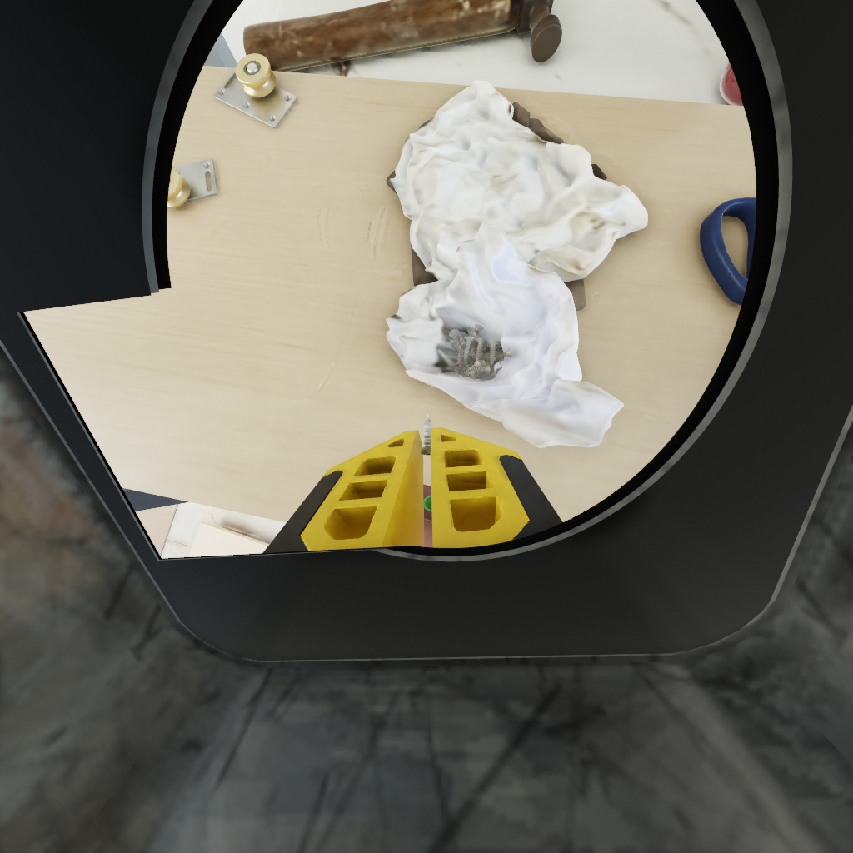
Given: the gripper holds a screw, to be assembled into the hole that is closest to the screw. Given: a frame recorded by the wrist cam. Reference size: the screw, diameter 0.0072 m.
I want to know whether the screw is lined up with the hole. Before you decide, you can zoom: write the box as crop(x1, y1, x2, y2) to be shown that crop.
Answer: crop(370, 380, 530, 540)
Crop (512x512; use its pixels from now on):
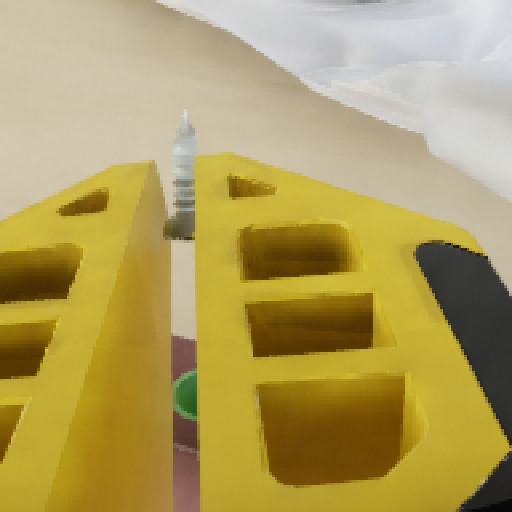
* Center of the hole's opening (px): (211, 393)
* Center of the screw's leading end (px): (186, 237)
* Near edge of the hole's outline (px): (213, 418)
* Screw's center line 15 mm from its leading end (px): (185, 121)
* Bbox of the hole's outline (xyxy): [175, 371, 248, 418]
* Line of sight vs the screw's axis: 73°
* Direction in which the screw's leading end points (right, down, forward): [0.01, 0.98, 0.19]
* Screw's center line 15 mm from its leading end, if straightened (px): (180, 127)
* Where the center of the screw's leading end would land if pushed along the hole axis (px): (195, 419)

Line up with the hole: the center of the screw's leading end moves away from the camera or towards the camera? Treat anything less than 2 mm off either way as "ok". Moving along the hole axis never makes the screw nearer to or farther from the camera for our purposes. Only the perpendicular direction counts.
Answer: Away

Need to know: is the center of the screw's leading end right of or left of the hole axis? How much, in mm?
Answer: Left, 2.5 mm

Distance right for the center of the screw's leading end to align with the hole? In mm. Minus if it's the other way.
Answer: 2.5

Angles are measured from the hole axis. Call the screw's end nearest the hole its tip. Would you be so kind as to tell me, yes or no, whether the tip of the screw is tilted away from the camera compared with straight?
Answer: No

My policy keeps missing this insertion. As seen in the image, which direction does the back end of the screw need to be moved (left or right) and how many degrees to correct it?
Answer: Left, 2 degrees

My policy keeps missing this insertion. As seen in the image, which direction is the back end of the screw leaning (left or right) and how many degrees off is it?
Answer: Right, 2 degrees
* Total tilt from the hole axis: 11°
